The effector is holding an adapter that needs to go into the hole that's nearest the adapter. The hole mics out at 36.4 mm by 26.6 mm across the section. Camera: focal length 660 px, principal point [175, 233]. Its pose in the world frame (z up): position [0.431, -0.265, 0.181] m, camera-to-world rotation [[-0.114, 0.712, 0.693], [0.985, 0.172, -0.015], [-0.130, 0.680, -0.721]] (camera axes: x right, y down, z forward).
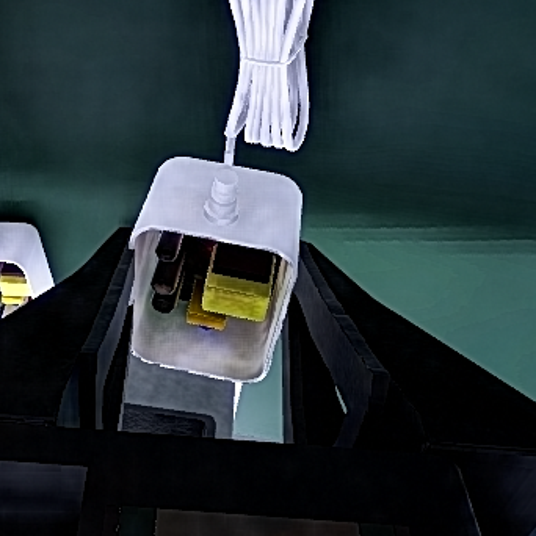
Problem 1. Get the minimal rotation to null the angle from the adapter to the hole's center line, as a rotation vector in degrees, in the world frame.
[0, -2, 0]
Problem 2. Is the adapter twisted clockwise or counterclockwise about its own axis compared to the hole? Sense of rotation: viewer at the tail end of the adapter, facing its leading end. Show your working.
Across its leading end, its midline runs from [148, 323] to [257, 346]
Matched to the hole, that would run from [147, 327] to [257, 342]
So it's rolled about 5° clockwise
=> Clockwise
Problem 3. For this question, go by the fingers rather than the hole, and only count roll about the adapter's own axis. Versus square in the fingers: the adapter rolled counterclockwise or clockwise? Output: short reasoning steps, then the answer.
Across its leading end, its midline runs from [148, 323] to [257, 346]
Square in the fingers, that would run from [147, 330] to [257, 339]
So it's rolled about 9° clockwise
=> Clockwise
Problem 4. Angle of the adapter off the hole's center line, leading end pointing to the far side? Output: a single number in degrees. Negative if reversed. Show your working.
If it were straight, the adapter would be seen about 38° from end-on
It's seen about 36° from end-on
Its tail end leans 38 - 36 = 2° to the near side, so its leading end points to the far side
=> +2
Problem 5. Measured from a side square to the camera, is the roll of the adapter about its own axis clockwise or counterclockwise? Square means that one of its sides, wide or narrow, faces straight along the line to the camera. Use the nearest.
Clockwise
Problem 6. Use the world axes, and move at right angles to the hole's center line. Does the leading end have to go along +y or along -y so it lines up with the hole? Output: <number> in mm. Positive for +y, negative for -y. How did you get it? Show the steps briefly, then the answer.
Move right ≈ -10.6 mm, along [-0.04, 1.00, -0.02]
Move to the far side ≈ 0.2 mm, along [0.00, -0.02, -1.00]
y: -10.6 × 1.0 + 0.2 × -0.02 = -10.6 mm
=> -10.6
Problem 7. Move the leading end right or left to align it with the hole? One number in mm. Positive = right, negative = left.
-10.6
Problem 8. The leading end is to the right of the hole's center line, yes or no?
Yes
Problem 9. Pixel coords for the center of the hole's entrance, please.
[150, 449]
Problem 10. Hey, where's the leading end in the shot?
[202, 334]
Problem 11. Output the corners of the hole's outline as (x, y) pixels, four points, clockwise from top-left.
[103, 405], [208, 420], [202, 497], [86, 480]
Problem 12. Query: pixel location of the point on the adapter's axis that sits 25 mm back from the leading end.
[212, 271]
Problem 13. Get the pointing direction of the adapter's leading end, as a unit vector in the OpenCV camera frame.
[-0.07, 0.70, 0.71]
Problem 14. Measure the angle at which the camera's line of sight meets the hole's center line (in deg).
28
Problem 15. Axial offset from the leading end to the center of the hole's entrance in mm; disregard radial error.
63.4 mm
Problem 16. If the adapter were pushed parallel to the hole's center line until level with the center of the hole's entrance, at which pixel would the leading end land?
[182, 454]
